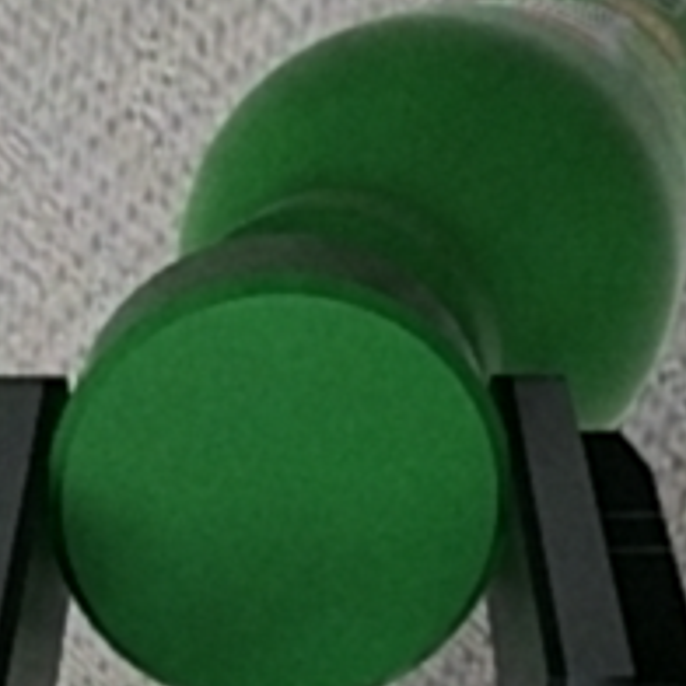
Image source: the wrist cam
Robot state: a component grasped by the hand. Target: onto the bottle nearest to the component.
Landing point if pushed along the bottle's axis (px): (311, 404)
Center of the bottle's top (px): (312, 376)
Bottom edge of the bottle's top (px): (314, 531)
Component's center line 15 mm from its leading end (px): (282, 494)
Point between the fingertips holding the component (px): (280, 485)
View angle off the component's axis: 19°
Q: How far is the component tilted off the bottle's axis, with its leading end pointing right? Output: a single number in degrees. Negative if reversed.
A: -18
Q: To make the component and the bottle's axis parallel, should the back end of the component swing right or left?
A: Left
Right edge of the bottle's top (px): (473, 387)
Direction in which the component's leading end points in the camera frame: [-0.09, -0.19, 0.98]
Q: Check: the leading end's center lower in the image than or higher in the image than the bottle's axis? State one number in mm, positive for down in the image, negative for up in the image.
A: +3.0
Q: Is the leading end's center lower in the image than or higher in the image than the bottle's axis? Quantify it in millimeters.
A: Lower, 3.0 mm
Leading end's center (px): (281, 437)
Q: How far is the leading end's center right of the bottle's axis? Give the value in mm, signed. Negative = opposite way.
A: -0.1
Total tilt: 18°
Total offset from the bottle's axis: 3.0 mm
